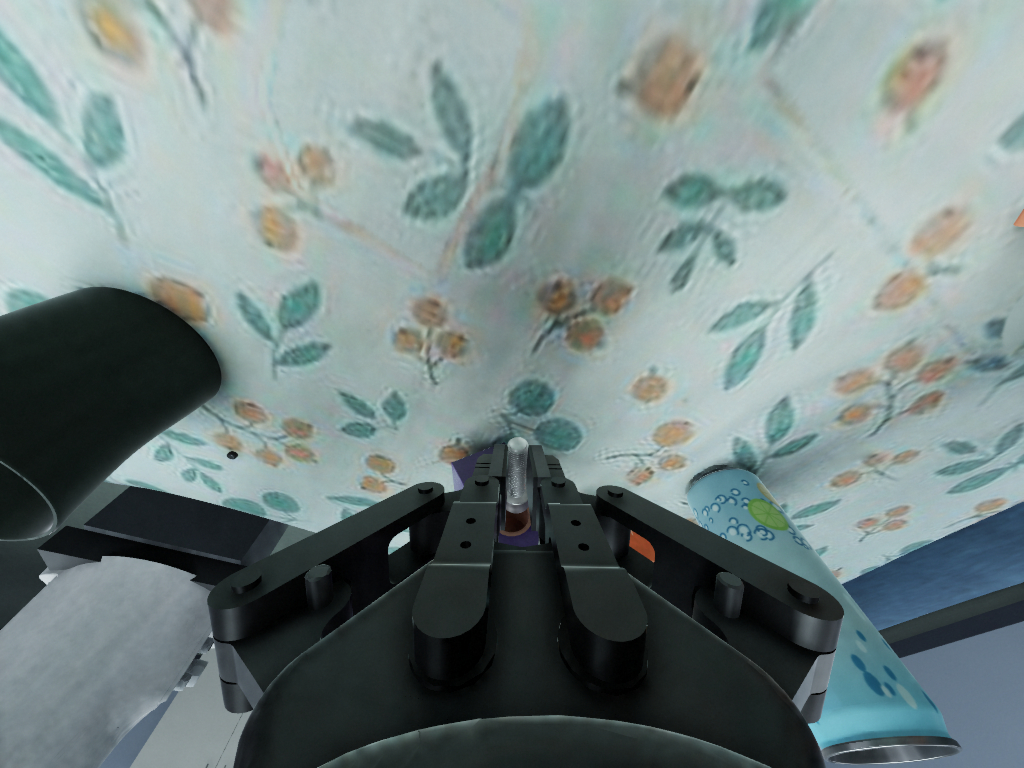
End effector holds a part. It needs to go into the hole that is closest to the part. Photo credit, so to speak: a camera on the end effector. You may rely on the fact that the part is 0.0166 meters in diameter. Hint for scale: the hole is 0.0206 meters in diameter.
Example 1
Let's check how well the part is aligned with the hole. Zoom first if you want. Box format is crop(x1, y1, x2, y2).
crop(450, 420, 600, 570)
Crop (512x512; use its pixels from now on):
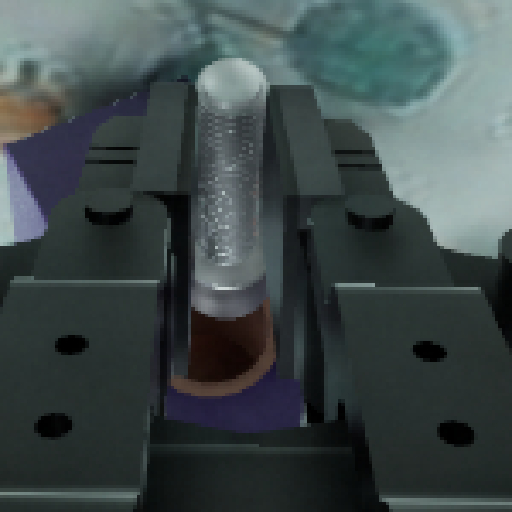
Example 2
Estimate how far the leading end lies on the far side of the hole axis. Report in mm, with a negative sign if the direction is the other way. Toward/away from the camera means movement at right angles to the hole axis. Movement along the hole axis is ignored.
0.5
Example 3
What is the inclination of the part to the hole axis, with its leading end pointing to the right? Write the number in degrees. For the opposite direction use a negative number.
1
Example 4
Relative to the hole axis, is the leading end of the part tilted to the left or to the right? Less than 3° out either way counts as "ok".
ok
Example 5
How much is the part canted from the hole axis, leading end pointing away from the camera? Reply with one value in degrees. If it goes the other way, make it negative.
7
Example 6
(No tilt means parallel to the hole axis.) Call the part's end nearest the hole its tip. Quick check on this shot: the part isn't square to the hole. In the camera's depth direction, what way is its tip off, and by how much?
Away from the camera, 7°
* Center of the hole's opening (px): (209, 326)
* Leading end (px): (225, 273)
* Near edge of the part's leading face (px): (223, 321)
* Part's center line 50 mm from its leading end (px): (232, 83)
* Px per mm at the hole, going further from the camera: 5.2
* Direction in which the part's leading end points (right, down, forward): [-0.01, 0.76, 0.65]
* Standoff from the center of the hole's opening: 14.4 mm
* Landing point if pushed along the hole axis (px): (222, 325)
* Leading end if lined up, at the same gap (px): (211, 275)
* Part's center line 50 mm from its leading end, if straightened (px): (238, 52)
